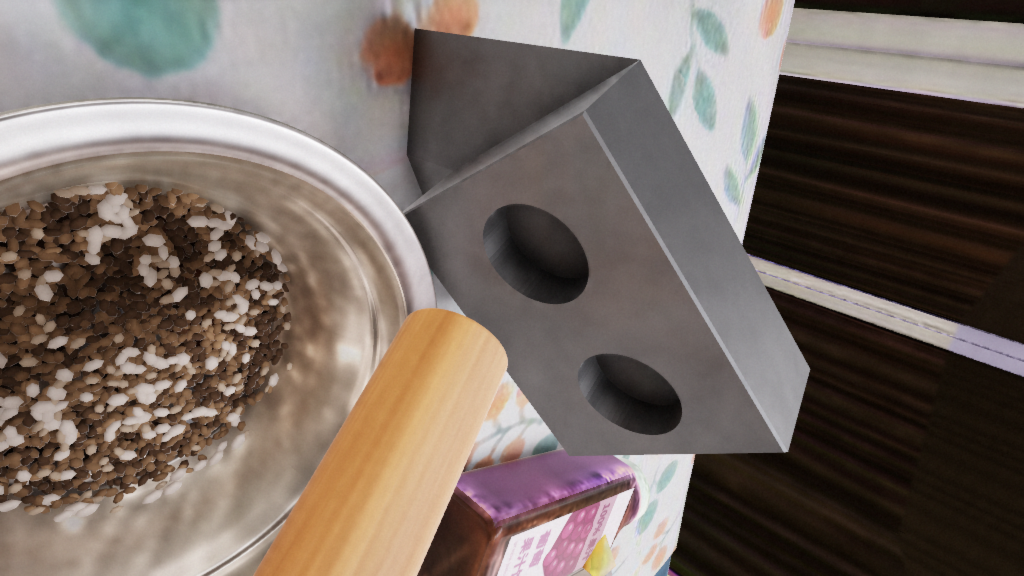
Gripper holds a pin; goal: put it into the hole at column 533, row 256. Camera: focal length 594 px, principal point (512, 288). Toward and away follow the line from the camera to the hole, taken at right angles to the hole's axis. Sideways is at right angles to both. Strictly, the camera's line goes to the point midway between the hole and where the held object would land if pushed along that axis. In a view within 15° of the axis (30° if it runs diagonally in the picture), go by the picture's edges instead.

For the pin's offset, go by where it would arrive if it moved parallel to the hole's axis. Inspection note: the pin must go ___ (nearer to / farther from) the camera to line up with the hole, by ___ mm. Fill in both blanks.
Nearer to, 18.7 mm
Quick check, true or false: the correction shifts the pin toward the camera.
True
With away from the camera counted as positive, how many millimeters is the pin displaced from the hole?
18.7 mm
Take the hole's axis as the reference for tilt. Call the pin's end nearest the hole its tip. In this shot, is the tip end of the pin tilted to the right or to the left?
It's tilted to the left.
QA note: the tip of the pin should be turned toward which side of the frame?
Right
